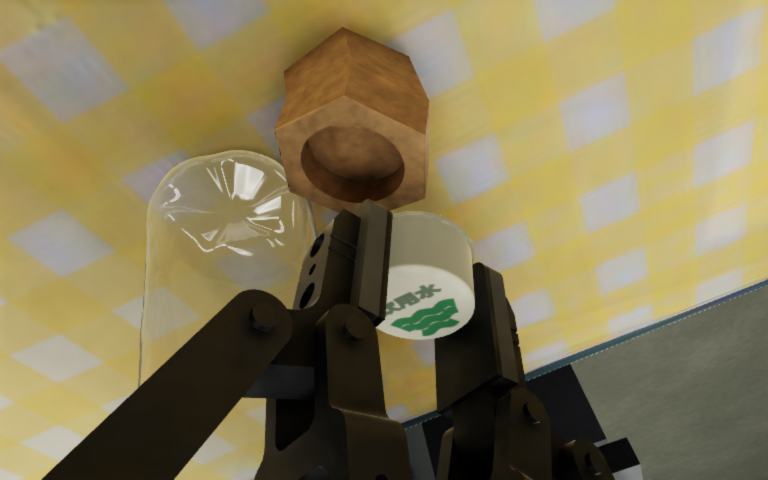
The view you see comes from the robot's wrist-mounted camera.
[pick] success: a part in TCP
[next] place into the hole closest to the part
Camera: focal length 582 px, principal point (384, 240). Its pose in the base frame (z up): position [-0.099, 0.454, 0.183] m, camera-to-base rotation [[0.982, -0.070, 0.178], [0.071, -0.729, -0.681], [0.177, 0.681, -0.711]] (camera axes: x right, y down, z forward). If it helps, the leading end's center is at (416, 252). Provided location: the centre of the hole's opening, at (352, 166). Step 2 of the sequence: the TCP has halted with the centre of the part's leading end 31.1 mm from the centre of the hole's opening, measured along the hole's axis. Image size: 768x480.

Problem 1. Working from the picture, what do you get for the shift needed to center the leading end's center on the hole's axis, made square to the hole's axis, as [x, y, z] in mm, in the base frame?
[-21.5, -0.6, -6.6]
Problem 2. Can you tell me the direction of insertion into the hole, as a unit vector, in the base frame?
[0.29, 0.13, -0.95]
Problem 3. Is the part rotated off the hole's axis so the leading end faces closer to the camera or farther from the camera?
Farther
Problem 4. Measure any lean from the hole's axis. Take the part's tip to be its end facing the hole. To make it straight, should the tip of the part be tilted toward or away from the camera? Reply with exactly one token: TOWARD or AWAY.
TOWARD
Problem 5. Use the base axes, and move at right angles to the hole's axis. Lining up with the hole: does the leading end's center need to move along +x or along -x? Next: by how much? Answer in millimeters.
-x, 21.5 mm
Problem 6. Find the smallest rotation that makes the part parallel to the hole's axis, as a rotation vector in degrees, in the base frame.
[4, -2, 1]
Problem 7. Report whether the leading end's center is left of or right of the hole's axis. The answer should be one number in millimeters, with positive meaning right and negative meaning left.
22.4
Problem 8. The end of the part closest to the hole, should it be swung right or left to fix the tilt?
It should be swung right.
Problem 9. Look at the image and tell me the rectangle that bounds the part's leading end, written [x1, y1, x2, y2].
[359, 210, 474, 288]
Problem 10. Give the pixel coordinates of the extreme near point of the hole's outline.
(356, 125)
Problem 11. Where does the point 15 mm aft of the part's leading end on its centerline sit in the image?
(413, 295)
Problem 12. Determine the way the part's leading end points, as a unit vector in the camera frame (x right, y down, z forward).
[0.08, -0.72, 0.69]
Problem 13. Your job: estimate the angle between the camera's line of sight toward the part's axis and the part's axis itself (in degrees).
47°
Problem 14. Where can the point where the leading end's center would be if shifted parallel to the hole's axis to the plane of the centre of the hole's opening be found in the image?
(424, 174)
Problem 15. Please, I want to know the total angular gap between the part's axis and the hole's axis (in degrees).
5°
